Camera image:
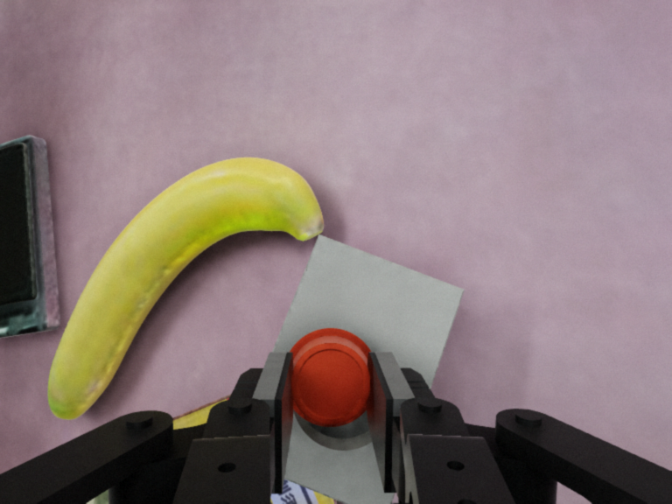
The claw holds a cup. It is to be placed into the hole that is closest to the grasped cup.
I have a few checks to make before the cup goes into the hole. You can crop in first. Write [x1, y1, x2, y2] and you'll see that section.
[180, 224, 460, 504]
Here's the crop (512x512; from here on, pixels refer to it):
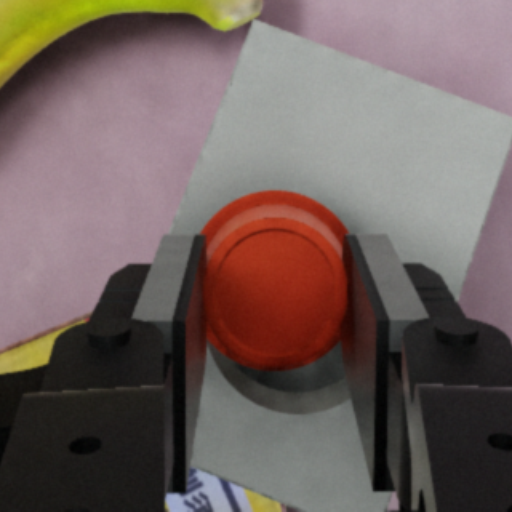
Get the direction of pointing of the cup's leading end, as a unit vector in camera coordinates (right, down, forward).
[-0.02, 0.19, 0.98]
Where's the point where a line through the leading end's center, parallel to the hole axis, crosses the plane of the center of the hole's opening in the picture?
(274, 276)
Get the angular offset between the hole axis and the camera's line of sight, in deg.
8°
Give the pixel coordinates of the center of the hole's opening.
(298, 314)
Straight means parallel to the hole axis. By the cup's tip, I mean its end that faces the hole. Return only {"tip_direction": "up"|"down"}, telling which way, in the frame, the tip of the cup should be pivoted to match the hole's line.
{"tip_direction": "up"}
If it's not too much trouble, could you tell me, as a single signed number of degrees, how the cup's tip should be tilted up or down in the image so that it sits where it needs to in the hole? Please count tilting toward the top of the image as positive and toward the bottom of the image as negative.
+2°
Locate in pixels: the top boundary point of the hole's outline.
(298, 217)
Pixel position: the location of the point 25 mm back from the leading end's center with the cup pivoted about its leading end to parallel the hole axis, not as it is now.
(274, 294)
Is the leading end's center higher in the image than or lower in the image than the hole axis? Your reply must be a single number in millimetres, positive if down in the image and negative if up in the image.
-6.6
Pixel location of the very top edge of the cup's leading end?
(274, 190)
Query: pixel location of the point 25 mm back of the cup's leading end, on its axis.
(275, 289)
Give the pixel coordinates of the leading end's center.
(274, 278)
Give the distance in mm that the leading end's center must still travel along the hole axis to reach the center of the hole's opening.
Unclear when looking along the axis: probably 0 to 13 mm. A look from the side would settle it.
